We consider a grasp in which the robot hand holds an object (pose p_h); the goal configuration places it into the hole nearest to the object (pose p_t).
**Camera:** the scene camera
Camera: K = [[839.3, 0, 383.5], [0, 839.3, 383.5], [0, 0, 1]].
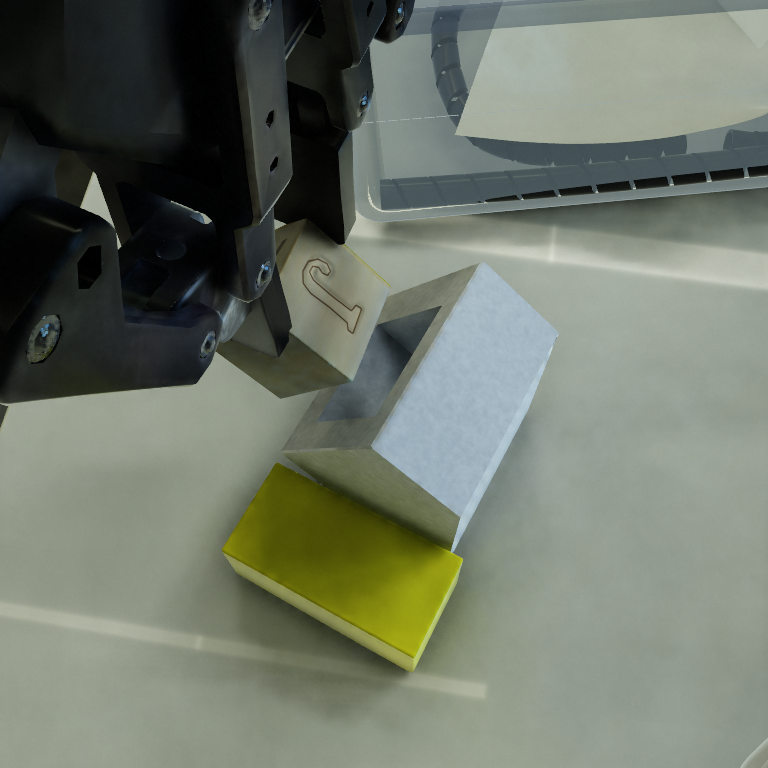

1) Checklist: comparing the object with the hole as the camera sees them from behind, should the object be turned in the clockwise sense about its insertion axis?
Yes
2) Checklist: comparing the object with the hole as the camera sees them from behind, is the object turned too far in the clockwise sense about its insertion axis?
No
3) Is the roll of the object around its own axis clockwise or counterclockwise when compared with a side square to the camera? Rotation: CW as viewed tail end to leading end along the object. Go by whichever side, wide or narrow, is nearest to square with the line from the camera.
Counterclockwise
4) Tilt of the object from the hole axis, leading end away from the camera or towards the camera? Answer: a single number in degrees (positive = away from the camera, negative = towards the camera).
10
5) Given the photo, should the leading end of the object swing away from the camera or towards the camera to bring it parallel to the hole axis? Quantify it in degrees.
10° towards
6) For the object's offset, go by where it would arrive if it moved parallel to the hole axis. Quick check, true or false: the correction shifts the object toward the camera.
False
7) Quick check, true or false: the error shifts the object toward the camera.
True
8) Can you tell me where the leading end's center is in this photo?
[335, 343]
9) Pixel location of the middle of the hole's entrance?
[376, 366]
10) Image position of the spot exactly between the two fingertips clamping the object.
[278, 273]
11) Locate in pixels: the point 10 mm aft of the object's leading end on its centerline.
[308, 320]
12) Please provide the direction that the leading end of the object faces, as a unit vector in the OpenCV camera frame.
[0.66, 0.56, 0.51]
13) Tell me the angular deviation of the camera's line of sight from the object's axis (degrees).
64
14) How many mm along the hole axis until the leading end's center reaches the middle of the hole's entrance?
13.2 mm
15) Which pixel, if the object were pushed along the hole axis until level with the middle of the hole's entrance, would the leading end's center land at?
[372, 374]
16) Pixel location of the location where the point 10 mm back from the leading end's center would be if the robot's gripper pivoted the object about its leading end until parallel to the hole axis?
[306, 319]
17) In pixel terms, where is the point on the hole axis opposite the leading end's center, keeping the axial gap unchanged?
[339, 335]
